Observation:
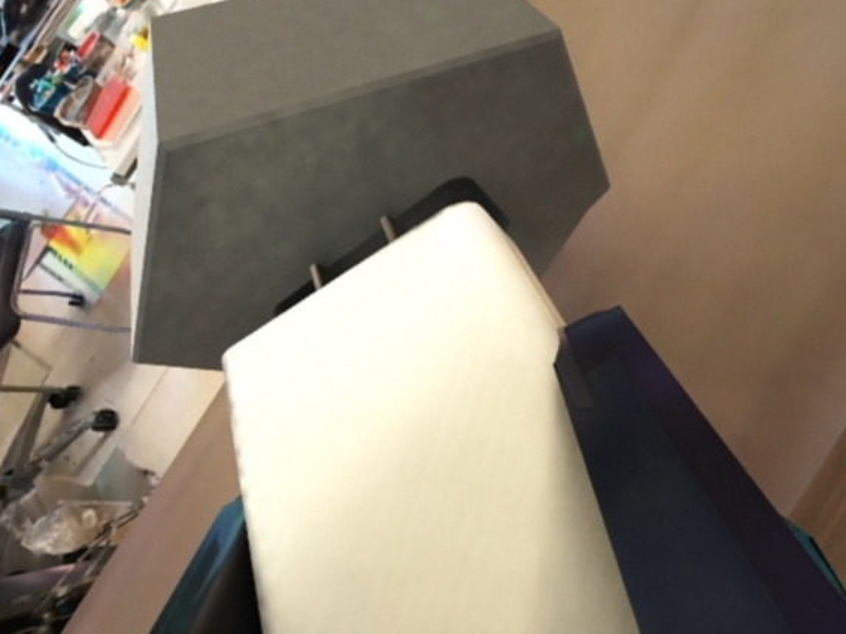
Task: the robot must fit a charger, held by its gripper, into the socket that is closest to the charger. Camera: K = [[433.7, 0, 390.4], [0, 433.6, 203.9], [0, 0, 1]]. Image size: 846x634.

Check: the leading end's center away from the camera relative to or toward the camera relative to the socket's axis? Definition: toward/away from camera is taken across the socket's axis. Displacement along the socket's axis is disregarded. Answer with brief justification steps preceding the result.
Leading end at (357, 246), socket at (396, 268)
Gap along the axis ≈ 0.4 mm
Pushed straight in, it lands at (356, 244)
Its miss has a component of 37.5 px toward the camera
Scale that way ≈ 3.23 px/mm
Offset = 37.5 / 3.23 = 11.6 mm
Answer: Toward
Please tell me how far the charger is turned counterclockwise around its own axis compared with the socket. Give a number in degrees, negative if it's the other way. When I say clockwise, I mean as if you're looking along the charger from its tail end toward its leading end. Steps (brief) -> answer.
Across its leading end, its midline runs from (320, 271) to (396, 220)
Matched to the socket, that would run from (321, 271) to (396, 219)
So it's rolled about 2° clockwise
Answer: -2
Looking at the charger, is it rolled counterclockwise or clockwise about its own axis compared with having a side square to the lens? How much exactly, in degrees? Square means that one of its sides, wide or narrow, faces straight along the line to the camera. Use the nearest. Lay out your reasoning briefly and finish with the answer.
Across its leading end, its midline runs from (320, 271) to (396, 220)
Square to the camera, that would run from (311, 264) to (402, 228)
So it's rolled about 24° counterclockwise
Answer: Counterclockwise, 24°
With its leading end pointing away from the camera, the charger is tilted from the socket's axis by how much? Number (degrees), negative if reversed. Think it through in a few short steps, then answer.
If it were straight, the charger would be seen about 57° from end-on
It's seen about 60° from end-on
Its tail end leans 60 - 57 = 3° away from the camera, so its leading end points toward the camera
Answer: -3
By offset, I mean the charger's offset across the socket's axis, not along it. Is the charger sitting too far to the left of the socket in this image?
Yes
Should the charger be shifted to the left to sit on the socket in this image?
No
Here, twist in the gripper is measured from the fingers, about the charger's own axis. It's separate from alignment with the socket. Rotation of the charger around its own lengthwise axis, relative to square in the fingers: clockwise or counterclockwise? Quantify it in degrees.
Clockwise, 2°
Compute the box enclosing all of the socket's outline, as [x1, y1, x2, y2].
[262, 168, 515, 336]
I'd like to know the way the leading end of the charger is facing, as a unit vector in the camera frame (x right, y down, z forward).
[-0.35, -0.76, 0.55]
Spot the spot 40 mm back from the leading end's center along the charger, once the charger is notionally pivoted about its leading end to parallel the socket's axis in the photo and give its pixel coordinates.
(493, 587)
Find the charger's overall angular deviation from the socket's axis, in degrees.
3°
